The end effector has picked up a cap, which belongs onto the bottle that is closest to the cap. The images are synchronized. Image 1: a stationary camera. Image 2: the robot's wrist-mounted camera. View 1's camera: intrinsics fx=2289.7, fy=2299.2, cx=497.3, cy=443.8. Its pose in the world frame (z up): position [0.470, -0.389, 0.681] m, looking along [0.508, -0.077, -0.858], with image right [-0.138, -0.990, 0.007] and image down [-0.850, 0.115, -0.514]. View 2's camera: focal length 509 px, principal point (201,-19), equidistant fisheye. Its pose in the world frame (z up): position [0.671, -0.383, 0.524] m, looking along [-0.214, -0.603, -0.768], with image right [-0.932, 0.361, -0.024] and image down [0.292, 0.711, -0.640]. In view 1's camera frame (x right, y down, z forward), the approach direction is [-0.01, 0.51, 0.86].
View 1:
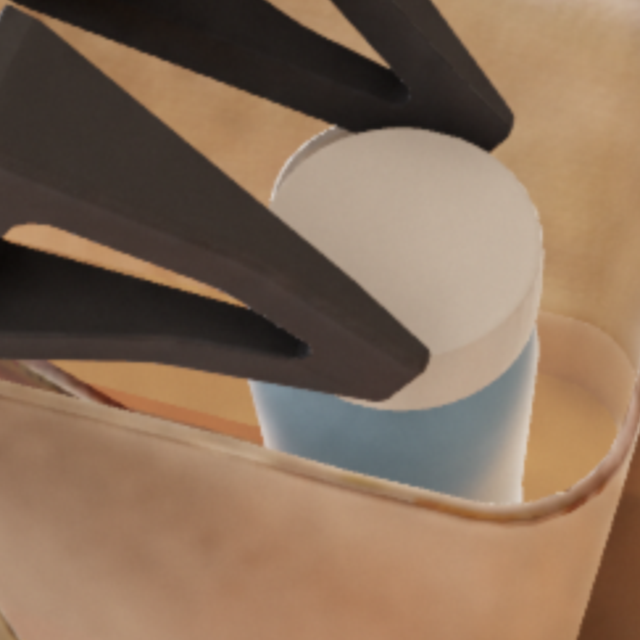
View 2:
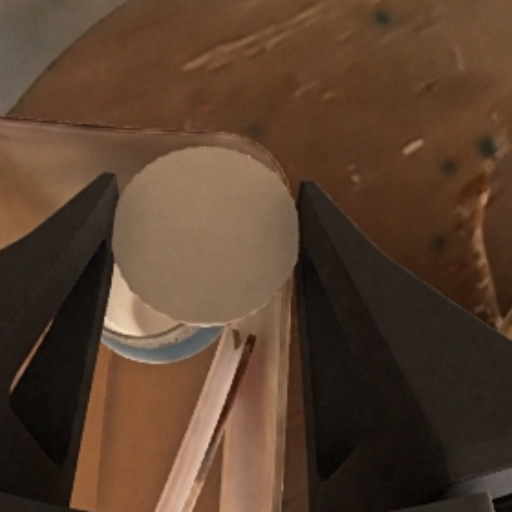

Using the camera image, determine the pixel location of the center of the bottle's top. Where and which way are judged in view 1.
(383,203)
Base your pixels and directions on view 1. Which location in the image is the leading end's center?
(402,292)
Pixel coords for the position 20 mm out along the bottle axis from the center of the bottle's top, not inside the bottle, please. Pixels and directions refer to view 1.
(378,120)
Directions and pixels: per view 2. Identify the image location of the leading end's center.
(205,243)
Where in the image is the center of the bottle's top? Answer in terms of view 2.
(138,272)
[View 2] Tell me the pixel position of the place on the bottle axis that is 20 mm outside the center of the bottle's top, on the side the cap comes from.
(124,259)
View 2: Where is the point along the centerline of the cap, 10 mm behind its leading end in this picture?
(205,234)
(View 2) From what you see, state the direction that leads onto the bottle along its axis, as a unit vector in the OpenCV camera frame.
[0.02, 0.64, 0.77]
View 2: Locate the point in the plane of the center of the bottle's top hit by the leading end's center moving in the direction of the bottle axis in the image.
(206,244)
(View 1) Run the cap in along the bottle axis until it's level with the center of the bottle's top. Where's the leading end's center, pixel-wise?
(402,296)
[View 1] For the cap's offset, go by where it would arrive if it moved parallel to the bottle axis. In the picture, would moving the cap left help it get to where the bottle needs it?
Yes
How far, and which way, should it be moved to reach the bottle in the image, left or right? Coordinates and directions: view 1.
2 mm left
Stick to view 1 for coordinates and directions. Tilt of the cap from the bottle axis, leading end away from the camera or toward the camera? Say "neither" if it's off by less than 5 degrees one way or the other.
neither
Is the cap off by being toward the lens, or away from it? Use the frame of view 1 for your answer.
Toward the lens, 17 mm.
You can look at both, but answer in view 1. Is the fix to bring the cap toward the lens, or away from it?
Away from the lens, 17 mm.
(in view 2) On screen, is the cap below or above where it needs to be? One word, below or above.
above
